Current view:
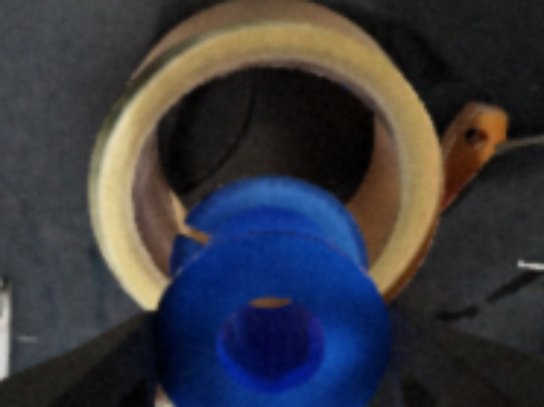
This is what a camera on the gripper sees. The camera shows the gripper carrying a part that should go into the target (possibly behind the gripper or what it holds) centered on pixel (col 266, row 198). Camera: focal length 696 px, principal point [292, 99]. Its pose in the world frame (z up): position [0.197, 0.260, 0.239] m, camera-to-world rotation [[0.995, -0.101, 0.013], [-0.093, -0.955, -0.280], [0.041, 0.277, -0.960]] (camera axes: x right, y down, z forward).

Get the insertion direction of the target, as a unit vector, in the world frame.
[0.00, 0.00, -1.00]
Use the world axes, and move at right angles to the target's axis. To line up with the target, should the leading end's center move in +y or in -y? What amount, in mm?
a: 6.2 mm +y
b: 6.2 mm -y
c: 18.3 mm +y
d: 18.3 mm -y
a
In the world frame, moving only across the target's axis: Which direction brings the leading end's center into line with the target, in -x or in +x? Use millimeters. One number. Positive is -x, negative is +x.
-0.1
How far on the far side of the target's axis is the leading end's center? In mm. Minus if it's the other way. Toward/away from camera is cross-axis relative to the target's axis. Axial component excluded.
6.2
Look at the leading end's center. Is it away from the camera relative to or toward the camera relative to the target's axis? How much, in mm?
Away, 6.2 mm
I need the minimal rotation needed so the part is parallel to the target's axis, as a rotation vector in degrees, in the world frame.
[2, 0, 0]
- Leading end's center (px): [269, 267]
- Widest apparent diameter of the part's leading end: 197 px
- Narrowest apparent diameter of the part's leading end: 178 px
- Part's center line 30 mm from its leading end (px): [270, 335]
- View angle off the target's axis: 24.2°
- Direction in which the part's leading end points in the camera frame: [-0.04, -0.25, 0.97]
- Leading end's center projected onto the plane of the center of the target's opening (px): [268, 217]
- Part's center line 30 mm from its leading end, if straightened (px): [270, 338]
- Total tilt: 1.5°
